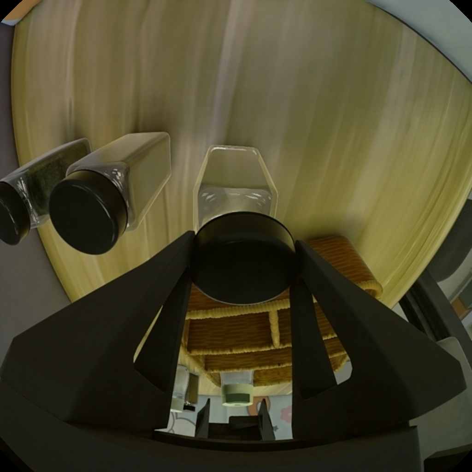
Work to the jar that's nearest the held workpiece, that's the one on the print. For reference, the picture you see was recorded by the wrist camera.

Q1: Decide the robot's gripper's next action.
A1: Tilt the held workpiece's tail end 5° towards the camera, pivoting on its leading end. Move the held workpiece 4 mm left. Then slide it straight on.
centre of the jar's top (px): [234, 247]
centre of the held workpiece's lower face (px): [243, 253]
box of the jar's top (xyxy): [191, 210, 276, 276]
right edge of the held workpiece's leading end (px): [293, 251]
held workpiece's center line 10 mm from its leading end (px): [243, 271]
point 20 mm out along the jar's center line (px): [234, 281]
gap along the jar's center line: 4 mm
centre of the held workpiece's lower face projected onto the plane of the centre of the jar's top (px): [242, 246]
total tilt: 5°
